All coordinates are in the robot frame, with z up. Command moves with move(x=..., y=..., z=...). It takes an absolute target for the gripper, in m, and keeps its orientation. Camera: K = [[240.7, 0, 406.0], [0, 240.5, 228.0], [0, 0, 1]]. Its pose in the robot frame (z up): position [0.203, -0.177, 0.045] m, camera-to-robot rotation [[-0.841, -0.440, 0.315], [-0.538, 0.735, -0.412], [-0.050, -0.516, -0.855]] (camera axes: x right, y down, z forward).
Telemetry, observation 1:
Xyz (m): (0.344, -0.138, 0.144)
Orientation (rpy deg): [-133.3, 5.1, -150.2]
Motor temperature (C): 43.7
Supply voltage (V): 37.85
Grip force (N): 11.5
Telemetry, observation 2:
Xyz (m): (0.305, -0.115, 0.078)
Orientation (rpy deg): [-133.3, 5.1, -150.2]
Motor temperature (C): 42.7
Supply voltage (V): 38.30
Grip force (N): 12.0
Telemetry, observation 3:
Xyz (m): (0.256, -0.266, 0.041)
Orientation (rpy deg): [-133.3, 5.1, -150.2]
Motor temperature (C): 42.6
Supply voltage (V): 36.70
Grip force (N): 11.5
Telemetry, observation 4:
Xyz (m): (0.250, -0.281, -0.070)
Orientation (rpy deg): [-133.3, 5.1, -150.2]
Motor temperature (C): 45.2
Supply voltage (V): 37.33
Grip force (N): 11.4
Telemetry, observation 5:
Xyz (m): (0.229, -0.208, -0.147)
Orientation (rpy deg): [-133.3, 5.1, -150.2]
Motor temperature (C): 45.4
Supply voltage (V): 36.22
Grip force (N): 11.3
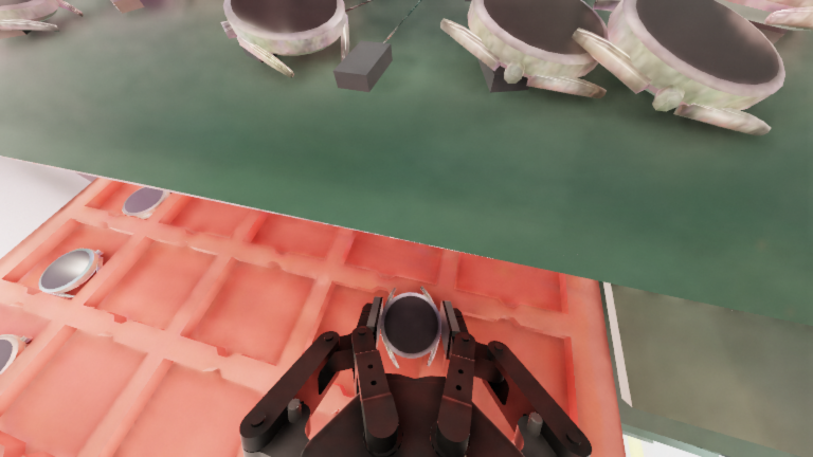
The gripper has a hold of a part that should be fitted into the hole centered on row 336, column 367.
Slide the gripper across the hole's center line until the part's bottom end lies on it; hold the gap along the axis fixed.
move(x=0.254, y=-0.183, z=-0.147)
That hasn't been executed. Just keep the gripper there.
move(x=0.229, y=-0.208, z=-0.147)
